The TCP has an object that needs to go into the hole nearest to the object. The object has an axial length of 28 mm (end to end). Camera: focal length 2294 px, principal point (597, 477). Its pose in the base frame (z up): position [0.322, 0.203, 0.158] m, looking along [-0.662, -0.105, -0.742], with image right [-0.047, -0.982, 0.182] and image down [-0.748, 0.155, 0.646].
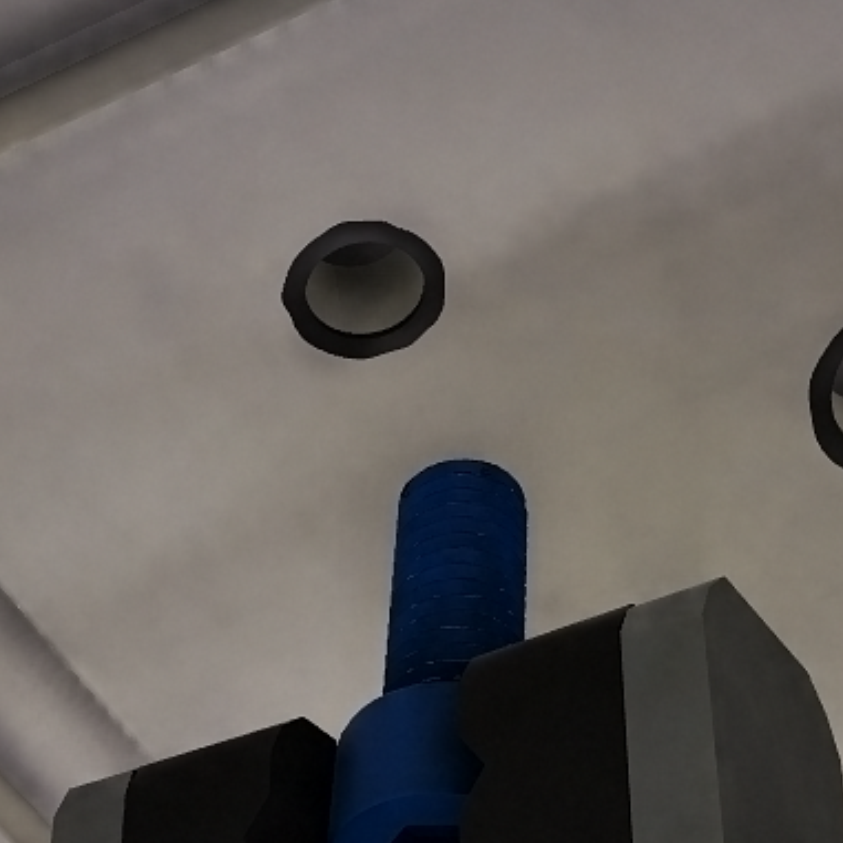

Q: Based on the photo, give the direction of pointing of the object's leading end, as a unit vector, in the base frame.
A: [0.03, -0.18, -0.98]

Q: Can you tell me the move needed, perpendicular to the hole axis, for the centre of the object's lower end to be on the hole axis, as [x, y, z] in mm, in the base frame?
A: [-8.1, 3.4, 0.0]

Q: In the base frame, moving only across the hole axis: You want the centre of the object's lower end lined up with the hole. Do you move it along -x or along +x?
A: -x

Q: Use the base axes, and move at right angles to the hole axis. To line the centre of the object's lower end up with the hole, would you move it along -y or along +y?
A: +y

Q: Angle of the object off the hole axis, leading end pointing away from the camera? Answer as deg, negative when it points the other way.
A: -1

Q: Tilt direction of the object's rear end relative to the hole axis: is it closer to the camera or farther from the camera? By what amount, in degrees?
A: 1° farther

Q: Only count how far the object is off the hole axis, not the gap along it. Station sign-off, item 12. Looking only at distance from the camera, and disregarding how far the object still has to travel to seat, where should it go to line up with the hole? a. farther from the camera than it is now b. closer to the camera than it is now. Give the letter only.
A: a

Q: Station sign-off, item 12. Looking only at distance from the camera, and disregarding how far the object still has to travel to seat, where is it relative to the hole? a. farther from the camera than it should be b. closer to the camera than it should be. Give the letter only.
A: b
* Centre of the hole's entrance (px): (365, 291)
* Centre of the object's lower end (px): (463, 505)
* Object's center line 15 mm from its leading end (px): (453, 685)
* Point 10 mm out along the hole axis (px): (380, 371)
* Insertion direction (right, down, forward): [-0.18, -0.65, 0.74]
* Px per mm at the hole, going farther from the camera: 10.6
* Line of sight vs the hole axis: 36°
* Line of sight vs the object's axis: 44°
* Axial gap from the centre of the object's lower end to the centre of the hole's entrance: 3.50 cm
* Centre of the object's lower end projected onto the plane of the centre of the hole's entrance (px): (397, 196)
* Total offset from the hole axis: 0.88 cm
